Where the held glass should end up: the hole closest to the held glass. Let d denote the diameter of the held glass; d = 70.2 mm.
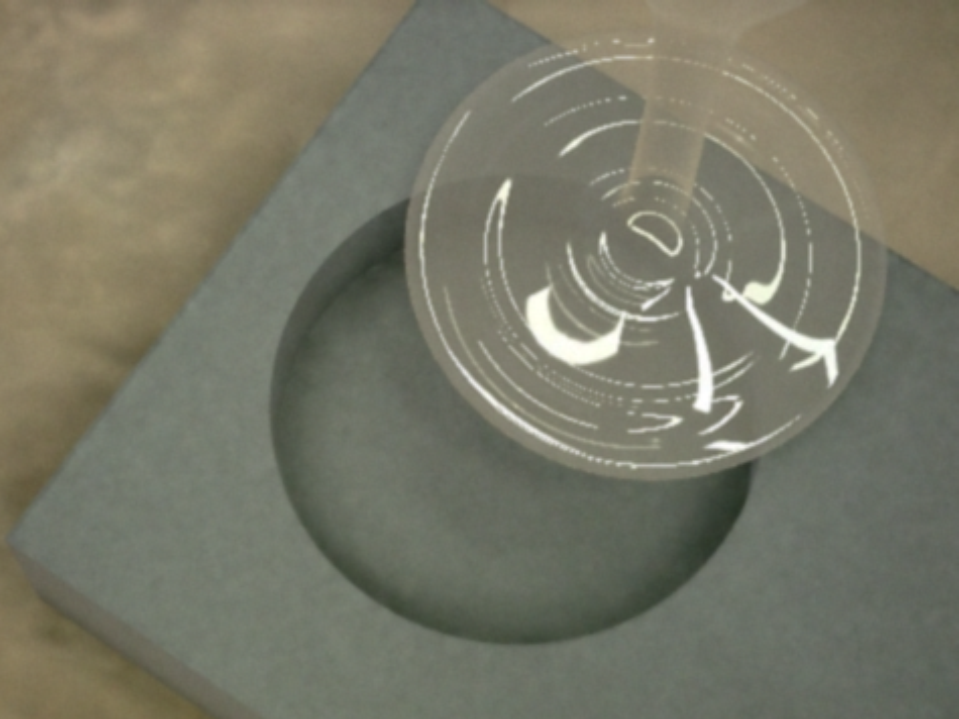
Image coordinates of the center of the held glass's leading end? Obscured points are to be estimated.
(644, 253)
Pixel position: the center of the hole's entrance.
(517, 402)
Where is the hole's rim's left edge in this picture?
(272, 372)
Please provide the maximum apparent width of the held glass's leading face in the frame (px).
478 px
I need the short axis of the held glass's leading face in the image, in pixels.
442 px
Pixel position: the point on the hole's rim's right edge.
(764, 432)
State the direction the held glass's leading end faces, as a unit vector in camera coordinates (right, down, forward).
[-0.02, 0.31, 0.95]
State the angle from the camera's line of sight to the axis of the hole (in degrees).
19°
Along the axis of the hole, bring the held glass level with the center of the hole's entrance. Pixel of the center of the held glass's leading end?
(643, 259)
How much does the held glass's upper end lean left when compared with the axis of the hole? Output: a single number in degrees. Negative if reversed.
-1
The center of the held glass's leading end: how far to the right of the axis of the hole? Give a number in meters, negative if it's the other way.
0.016
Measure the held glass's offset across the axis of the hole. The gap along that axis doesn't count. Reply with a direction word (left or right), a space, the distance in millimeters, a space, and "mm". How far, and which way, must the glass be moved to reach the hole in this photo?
left 16 mm
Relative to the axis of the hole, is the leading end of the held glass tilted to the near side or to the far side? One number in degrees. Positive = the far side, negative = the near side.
1
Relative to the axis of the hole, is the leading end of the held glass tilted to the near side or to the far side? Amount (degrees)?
Far side, 1°
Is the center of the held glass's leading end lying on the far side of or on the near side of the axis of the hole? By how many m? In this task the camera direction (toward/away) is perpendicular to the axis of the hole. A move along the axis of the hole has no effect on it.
Far side, 0.024 m
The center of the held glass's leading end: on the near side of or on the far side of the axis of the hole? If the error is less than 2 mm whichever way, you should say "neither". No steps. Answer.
Far side
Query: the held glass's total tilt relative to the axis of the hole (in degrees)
2°
